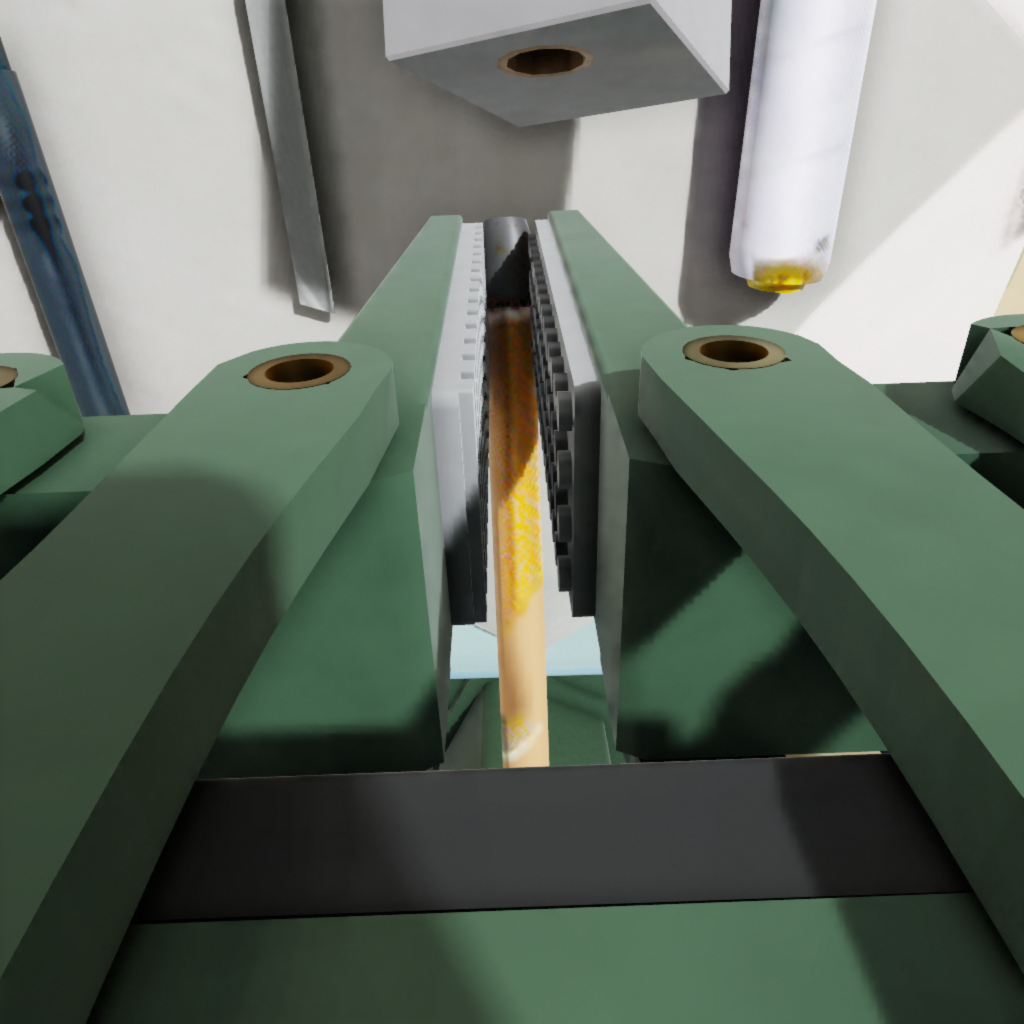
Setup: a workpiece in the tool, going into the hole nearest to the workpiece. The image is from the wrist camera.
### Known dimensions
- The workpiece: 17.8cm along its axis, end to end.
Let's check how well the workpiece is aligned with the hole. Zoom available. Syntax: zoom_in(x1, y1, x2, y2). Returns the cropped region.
zoom_in(280, 30, 730, 480)
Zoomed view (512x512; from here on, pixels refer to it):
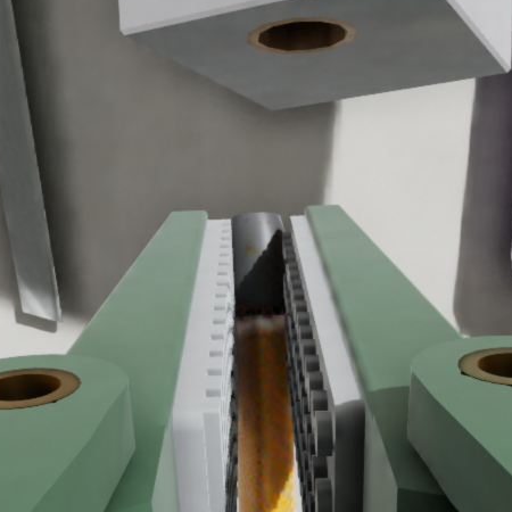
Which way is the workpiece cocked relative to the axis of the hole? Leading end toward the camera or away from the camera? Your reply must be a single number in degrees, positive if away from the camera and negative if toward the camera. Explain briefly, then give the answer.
Leading end at (255, 216)
30 mm back along its center line: (264, 442)
If it were straight, that would be at (261, 442)
The difference has a component of 0.4 px toward the camera
At about 0.68 px/mm, that's 0.4 / 0.68 = 0.6 mm
Its tail end leans asin(0.6 / 30) = 1° that way, so its leading end points away from the camera
=> +1
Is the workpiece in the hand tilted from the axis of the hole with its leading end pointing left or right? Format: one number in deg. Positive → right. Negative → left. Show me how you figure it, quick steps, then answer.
Leading end at (255, 216)
30 mm back along its center line: (264, 442)
If it were straight, that would be at (261, 442)
The difference has a component of 3.0 px right
At about 7.15 px/mm, that's 3.0 / 7.15 = 0.4 mm
Its tail end leans asin(0.4 / 30) = 1° that way, so its leading end points left
=> -1
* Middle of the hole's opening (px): (302, 36)
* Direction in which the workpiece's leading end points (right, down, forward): [-0.04, -0.98, -0.19]
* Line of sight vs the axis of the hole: 73 degrees
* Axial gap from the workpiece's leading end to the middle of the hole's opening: 20.9 mm
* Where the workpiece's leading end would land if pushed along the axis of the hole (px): (251, 44)
